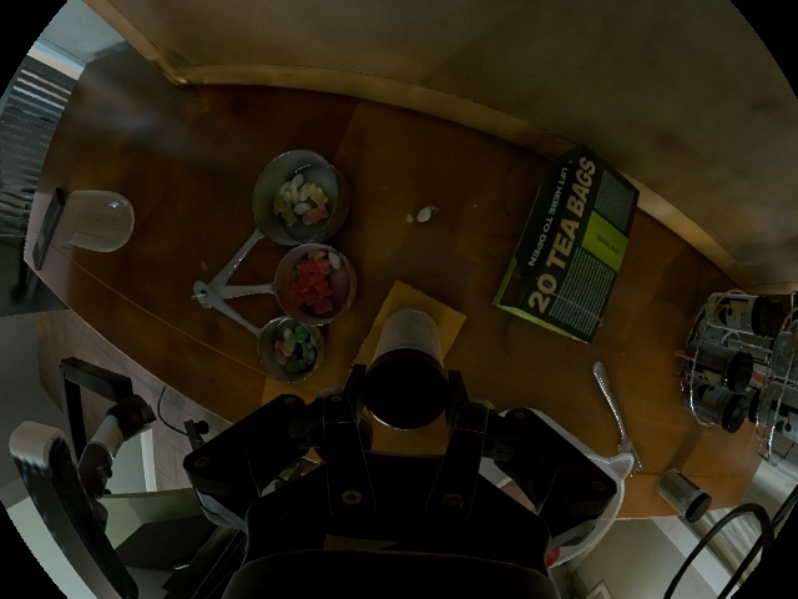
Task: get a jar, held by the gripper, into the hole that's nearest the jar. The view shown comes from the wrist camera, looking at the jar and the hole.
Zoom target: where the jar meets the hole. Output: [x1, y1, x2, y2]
[330, 260, 510, 440]
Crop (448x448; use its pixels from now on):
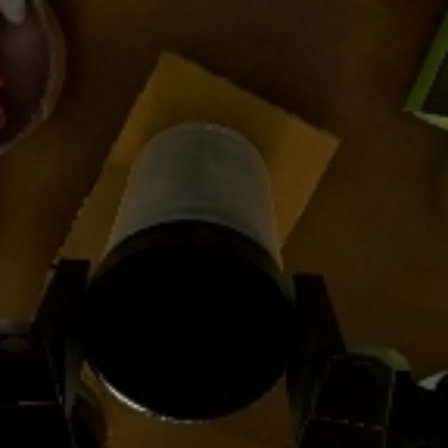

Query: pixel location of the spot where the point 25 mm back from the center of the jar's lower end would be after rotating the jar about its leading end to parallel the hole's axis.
(198, 201)

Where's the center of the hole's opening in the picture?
(200, 189)

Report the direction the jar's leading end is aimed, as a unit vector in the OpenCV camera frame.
[0.06, -0.25, 0.97]

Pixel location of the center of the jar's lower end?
(199, 186)

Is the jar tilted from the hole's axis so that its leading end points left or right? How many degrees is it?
1° right

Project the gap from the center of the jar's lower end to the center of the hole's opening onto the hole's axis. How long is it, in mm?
Unclear when looking along the axis: roughly 0 to 21 mm. A side view would settle it.

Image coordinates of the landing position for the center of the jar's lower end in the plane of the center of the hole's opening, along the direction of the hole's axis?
(200, 182)

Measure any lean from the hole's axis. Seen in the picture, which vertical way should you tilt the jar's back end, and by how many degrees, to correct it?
Up, 11°

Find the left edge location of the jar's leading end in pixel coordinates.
(131, 185)

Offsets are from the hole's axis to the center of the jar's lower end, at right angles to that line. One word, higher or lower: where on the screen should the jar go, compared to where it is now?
lower

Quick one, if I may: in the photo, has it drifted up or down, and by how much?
Up, 2.4 mm
